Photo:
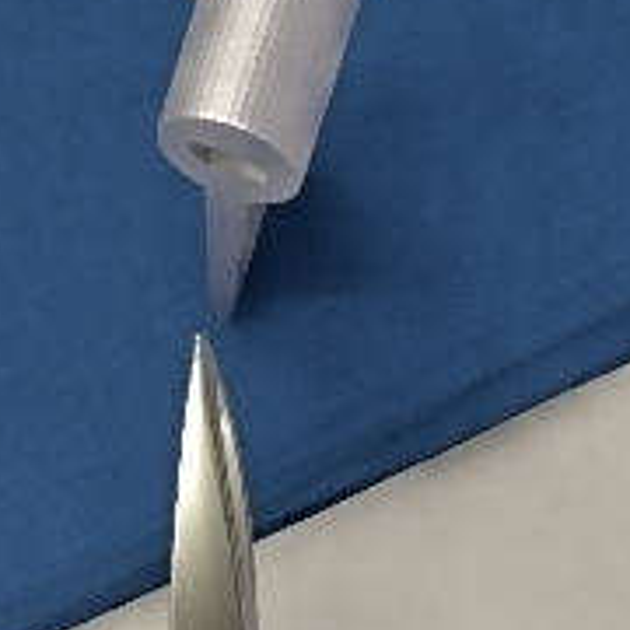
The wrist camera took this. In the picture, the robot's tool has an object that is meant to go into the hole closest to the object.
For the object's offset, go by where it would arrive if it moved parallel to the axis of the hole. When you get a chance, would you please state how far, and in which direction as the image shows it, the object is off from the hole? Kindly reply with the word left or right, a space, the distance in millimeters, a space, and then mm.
right 3.0 mm
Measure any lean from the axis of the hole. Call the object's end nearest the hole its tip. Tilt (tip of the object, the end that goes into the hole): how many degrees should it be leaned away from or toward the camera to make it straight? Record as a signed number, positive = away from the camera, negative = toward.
11°
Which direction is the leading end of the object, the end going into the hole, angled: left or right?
left
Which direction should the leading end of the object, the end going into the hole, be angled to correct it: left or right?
right
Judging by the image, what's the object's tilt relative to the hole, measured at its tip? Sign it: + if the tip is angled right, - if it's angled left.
-21°
